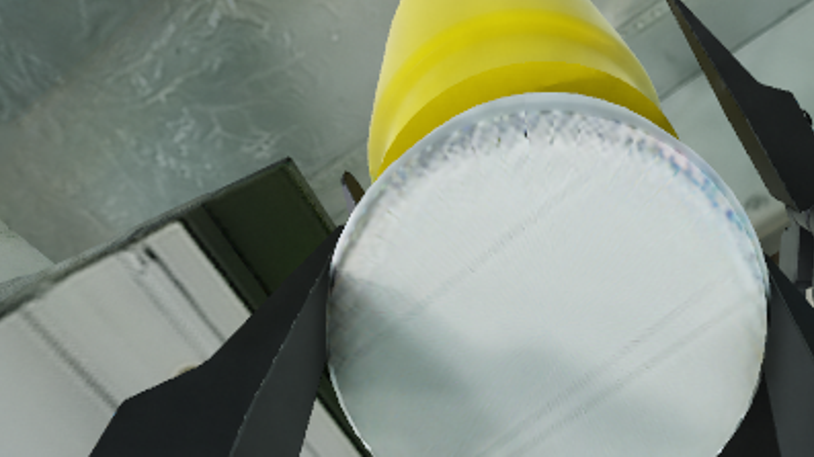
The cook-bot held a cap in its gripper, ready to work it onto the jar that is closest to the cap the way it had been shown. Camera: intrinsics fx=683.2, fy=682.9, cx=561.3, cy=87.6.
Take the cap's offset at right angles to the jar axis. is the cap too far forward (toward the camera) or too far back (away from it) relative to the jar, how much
too far back, 4 mm
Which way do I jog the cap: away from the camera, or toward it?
toward
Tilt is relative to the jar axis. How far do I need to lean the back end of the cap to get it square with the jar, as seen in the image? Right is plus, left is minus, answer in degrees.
4.1°
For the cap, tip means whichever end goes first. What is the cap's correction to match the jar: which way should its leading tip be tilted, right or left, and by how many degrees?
Left, 4.1 degrees
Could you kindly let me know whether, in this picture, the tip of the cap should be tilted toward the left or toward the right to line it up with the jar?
The tip should be tilted toward the left.
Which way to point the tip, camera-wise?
Toward the camera.
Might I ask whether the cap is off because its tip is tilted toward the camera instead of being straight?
No
